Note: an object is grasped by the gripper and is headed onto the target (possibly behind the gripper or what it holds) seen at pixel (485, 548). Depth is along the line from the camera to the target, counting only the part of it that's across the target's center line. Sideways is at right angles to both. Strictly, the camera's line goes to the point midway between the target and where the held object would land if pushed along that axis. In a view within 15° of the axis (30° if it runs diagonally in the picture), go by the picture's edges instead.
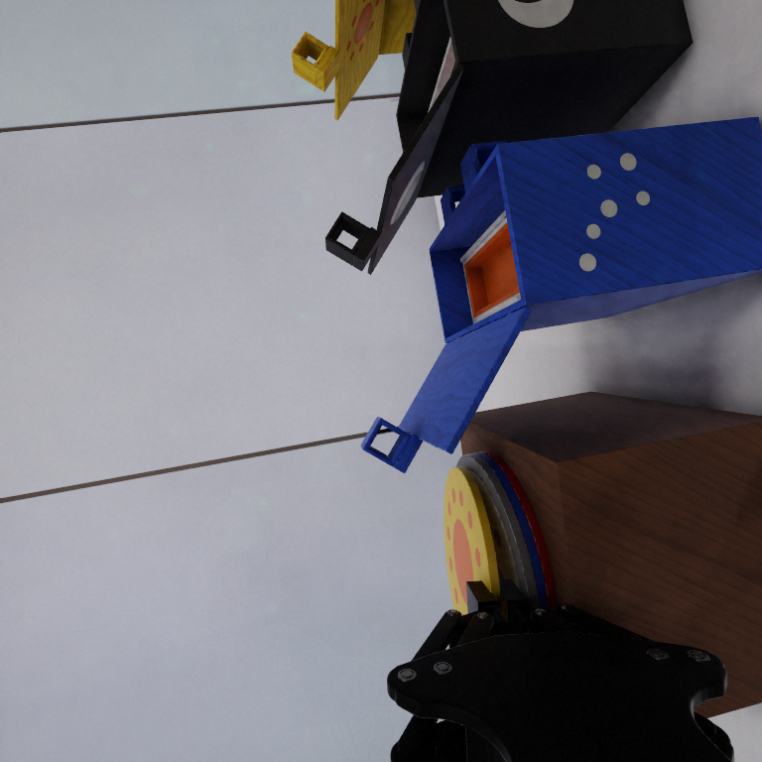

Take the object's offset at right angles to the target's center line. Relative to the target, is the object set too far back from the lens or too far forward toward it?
Too far back from the lens, 5.1 mm.
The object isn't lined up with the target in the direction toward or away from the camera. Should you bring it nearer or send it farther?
Nearer
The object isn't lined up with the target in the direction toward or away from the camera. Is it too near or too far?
Too far
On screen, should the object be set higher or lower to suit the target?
higher
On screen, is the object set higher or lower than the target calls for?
lower
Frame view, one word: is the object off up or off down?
down
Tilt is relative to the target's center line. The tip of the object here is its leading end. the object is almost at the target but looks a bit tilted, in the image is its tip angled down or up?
its tip is angled down.
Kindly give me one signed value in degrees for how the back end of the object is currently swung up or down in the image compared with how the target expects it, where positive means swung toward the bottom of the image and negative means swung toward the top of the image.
-7.7°
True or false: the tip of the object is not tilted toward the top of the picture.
True
